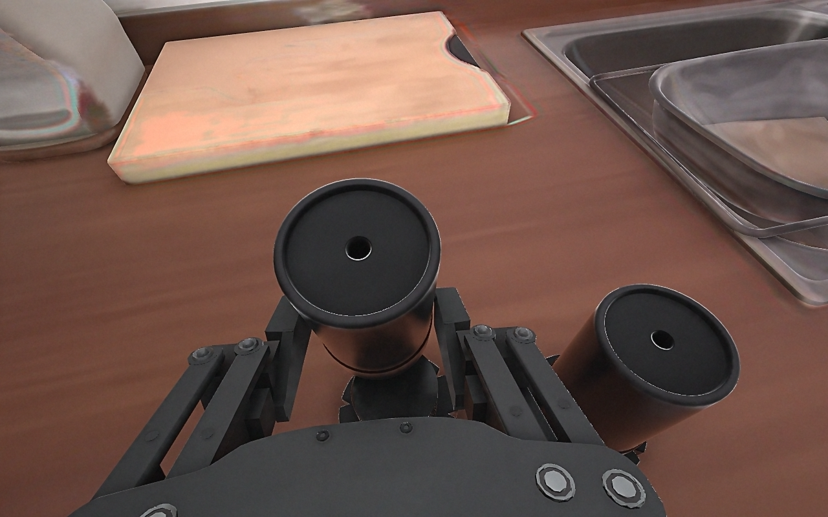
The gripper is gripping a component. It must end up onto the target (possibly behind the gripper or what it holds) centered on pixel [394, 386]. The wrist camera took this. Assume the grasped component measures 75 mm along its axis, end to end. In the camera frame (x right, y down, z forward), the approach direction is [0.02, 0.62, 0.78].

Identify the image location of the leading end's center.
(378,326)
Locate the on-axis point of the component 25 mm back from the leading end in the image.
(373,308)
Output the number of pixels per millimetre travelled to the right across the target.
2.5
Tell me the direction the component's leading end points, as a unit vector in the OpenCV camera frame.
[-0.02, 0.43, 0.90]
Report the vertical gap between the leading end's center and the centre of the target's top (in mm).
9.7 mm
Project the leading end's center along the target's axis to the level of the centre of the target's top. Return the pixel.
(380,337)
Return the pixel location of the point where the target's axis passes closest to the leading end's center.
(393,377)
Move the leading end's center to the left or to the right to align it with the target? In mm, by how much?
Right, 1.8 mm
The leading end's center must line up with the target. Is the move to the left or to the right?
Right
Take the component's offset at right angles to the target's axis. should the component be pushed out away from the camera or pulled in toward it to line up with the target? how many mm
pulled in toward the camera, 22.8 mm
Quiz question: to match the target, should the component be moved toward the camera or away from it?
Toward it
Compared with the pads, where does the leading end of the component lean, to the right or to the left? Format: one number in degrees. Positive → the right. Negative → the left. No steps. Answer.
+3
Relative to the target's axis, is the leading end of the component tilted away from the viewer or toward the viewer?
Away
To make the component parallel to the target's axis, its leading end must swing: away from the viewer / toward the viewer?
Toward
